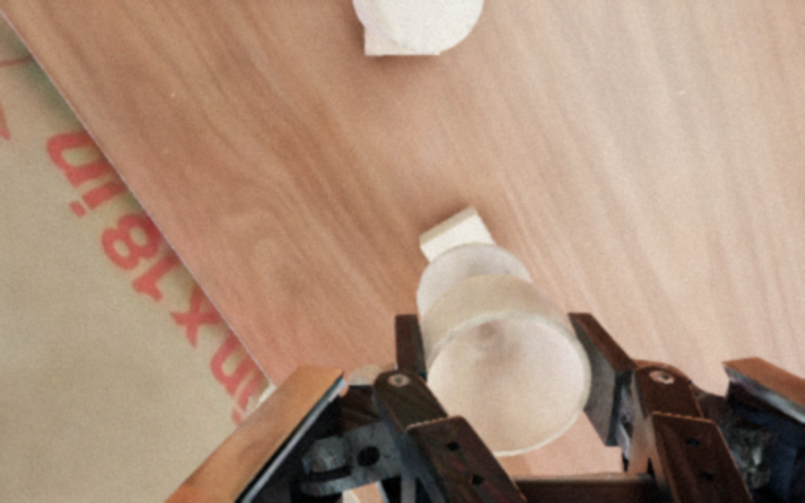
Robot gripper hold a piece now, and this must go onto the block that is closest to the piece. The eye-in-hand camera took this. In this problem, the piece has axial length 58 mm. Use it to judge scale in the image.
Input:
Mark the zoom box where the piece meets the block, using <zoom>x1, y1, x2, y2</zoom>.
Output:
<zoom>330, 160, 640, 470</zoom>
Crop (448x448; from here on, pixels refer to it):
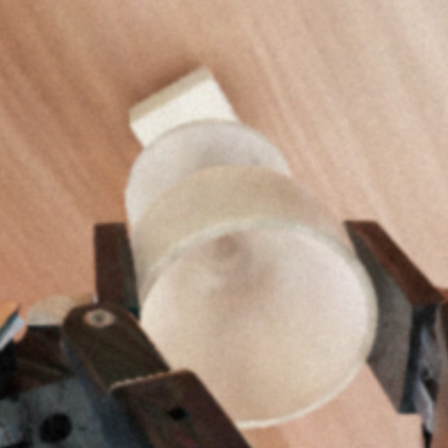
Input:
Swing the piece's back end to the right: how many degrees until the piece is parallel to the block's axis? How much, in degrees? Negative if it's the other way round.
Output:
-1
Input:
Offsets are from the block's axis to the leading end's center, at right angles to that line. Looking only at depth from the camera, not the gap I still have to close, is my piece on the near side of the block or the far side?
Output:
It's on the near side.
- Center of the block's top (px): (192, 139)
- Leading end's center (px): (207, 193)
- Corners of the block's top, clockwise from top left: (127, 125), (211, 77), (256, 153), (175, 198)
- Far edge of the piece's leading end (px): (226, 261)
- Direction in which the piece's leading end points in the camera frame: [-0.03, -0.37, 0.93]
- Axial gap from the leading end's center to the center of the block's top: 46.5 mm
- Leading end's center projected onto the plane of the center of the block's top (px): (188, 126)
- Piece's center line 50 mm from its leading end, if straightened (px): (239, 307)
